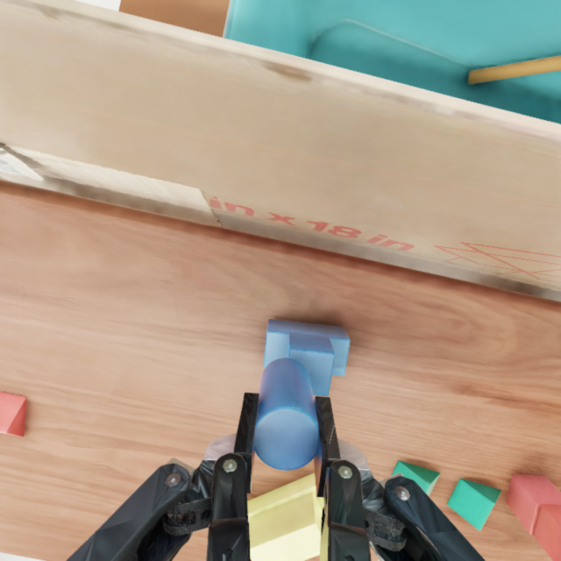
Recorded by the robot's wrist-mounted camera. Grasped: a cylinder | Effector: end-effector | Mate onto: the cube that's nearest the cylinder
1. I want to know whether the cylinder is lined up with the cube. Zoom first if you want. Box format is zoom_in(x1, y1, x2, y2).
zoom_in(160, 310, 370, 520)
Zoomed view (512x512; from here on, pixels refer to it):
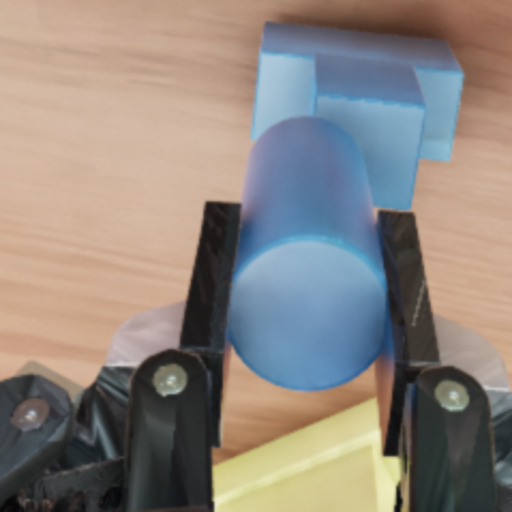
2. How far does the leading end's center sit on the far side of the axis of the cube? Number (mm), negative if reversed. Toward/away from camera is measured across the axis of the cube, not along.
1.1
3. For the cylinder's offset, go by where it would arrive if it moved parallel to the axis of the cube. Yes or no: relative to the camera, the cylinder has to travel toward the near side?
Yes
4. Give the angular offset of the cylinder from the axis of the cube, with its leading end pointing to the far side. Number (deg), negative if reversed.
5
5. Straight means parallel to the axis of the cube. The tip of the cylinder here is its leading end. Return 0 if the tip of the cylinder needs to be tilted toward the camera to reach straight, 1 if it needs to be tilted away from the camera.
0
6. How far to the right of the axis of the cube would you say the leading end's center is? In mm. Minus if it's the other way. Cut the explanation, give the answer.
-15.2
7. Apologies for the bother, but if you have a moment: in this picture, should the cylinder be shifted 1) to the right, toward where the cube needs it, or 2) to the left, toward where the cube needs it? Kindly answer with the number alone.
1
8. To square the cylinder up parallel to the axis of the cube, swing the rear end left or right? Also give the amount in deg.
1 degree left
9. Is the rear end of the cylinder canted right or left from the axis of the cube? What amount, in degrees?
1 degree right
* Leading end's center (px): (305,171)
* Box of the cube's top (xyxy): [300, 91, 429, 213]
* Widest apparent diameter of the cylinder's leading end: 119 px
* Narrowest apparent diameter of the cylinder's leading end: 113 px
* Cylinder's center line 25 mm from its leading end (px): (306,219)
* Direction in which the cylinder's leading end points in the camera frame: [0.01, -0.11, 0.99]
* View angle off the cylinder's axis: 23 degrees
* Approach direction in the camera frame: [0.01, -0.20, 0.98]
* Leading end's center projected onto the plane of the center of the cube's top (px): (305,161)
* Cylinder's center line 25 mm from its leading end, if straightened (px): (305,228)
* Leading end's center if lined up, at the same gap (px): (365,163)
